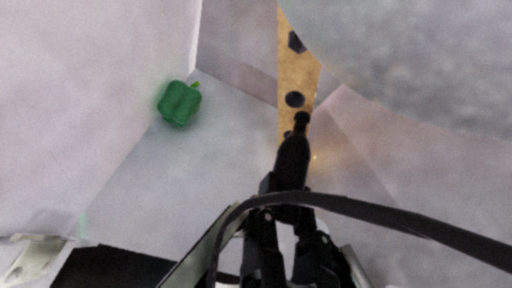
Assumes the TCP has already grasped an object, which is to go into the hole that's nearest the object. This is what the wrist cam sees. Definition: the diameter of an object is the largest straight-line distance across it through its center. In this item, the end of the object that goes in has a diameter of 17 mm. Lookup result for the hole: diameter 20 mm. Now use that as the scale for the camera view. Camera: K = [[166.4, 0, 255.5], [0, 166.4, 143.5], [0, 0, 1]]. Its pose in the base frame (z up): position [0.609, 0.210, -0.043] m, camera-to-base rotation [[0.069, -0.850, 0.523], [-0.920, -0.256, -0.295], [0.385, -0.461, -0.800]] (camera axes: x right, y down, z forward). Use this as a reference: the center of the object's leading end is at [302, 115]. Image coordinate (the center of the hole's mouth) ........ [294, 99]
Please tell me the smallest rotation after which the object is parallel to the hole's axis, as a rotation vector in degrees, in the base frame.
[4, 12, -8]
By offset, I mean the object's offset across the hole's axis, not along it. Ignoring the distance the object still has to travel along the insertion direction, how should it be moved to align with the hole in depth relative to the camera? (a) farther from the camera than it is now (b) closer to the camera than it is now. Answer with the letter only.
b
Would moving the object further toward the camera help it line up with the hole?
Yes
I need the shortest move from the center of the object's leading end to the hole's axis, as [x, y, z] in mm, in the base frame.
[4.4, 14.1, 1.8]
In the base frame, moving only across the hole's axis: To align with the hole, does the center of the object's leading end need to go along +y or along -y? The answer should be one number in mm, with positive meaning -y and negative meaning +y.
-14.1
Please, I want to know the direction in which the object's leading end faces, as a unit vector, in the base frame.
[0.96, -0.16, 0.21]
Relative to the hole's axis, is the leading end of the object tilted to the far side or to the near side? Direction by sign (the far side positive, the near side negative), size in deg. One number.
-14
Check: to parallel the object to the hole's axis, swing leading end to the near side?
no
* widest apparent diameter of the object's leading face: 16 px
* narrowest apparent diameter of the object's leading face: 10 px
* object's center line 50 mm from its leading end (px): [292, 157]
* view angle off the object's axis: 54°
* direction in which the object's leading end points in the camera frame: [0.29, -0.88, 0.38]
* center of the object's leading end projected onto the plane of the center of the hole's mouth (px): [304, 108]
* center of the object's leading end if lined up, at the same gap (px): [292, 107]
